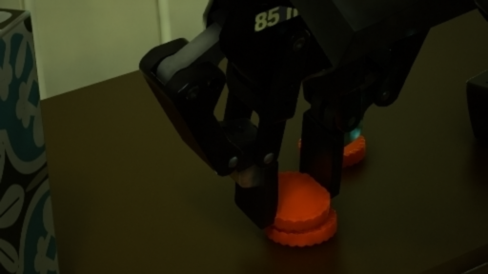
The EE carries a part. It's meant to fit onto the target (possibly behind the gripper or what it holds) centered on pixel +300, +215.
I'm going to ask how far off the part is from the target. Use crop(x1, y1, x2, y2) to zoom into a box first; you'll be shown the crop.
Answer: crop(230, 104, 400, 274)
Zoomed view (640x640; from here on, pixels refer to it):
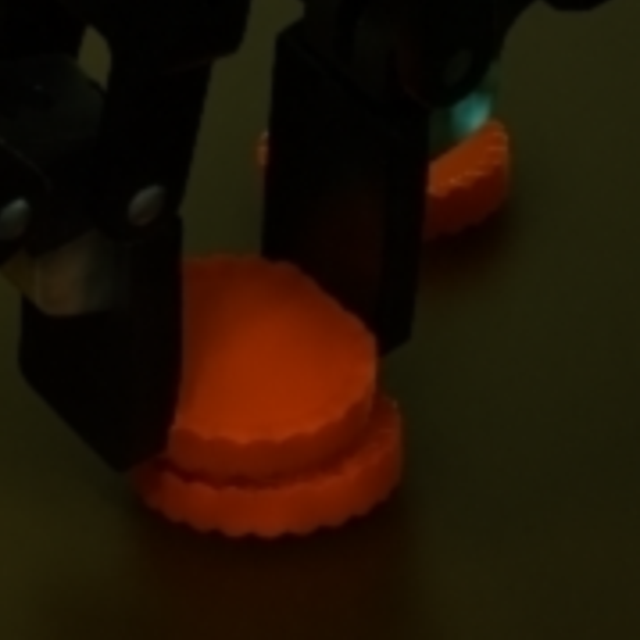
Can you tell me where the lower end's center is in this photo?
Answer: x=236, y=386
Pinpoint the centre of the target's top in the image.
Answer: x=264, y=421
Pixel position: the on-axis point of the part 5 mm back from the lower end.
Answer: x=239, y=354
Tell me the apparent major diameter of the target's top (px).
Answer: 271 px
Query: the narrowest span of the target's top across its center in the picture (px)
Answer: 131 px
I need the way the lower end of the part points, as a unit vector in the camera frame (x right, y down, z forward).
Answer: [-0.05, 0.76, 0.65]
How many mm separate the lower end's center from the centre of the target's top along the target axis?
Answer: 5.2 mm
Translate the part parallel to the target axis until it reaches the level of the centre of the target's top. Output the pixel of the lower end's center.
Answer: x=237, y=425
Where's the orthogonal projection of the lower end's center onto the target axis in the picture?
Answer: x=263, y=382
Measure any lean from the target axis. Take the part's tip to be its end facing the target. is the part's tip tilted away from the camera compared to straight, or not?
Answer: yes
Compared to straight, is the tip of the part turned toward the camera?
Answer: No
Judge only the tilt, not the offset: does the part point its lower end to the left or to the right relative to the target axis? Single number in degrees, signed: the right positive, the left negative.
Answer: -6
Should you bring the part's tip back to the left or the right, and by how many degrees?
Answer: The right, 6°
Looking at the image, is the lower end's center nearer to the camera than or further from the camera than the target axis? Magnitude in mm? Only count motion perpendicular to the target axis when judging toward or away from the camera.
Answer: nearer, 0.8 mm
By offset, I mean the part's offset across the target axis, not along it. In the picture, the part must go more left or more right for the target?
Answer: More right
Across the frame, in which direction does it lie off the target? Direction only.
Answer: left
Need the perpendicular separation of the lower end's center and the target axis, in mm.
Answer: 3.3 mm
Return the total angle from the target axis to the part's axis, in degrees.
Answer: 16 deg
